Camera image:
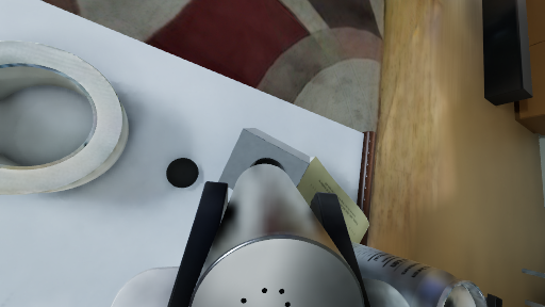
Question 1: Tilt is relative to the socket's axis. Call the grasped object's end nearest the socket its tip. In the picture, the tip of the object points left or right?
left
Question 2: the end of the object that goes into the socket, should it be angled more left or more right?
right
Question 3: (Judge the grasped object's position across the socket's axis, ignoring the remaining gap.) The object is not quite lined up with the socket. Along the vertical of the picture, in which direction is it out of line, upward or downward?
Upward
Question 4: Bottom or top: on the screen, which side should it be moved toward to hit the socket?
bottom
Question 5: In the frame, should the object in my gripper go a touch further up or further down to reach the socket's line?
down
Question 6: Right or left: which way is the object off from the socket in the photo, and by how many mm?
Right, 13 mm
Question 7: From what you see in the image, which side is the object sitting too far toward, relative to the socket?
The right
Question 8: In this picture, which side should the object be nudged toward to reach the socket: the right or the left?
It should be nudged toward the left.
